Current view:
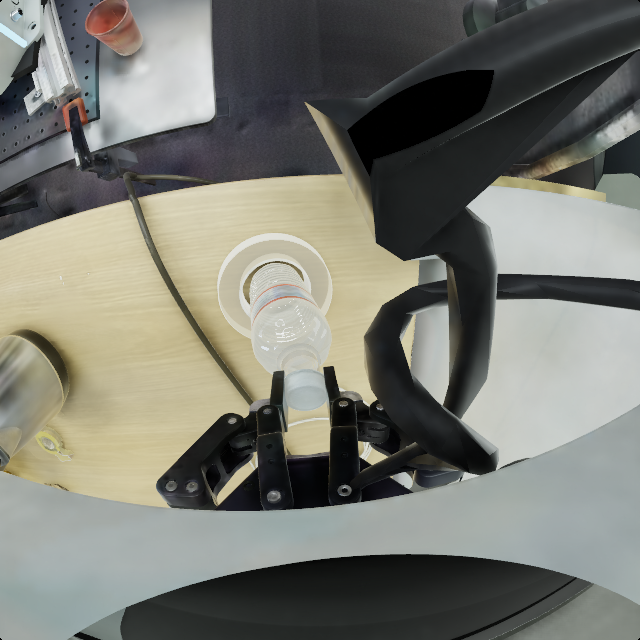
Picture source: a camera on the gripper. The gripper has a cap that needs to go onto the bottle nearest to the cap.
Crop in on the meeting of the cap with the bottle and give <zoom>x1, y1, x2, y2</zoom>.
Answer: <zoom>270, 320, 370, 420</zoom>
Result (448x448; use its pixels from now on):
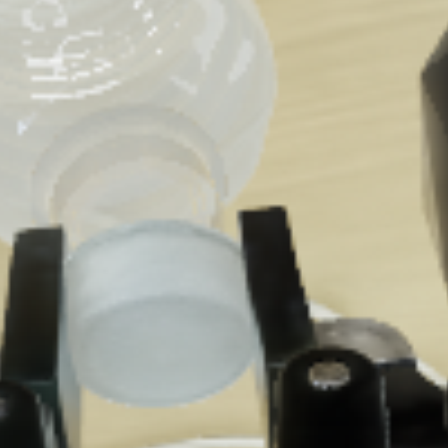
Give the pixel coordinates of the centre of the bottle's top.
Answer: (141, 234)
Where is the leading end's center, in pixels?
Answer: (155, 287)
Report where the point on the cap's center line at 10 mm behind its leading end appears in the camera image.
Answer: (160, 343)
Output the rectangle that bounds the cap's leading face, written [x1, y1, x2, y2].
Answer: [53, 217, 257, 349]
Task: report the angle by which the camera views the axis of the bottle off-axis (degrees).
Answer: 34°
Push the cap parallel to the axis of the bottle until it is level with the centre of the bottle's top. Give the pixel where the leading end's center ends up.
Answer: (143, 247)
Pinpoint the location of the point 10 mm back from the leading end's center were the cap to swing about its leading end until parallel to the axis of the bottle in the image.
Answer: (168, 329)
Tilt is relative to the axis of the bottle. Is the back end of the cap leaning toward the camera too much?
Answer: No
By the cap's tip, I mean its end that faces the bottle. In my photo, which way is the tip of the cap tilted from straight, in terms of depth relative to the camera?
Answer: Toward the camera
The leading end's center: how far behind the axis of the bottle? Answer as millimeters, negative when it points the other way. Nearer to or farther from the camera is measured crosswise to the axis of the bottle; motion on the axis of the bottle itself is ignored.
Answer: 2.2
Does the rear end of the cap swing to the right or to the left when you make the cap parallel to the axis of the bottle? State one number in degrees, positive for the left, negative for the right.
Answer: -9
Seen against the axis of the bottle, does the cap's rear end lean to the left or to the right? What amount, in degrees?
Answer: Left, 9°
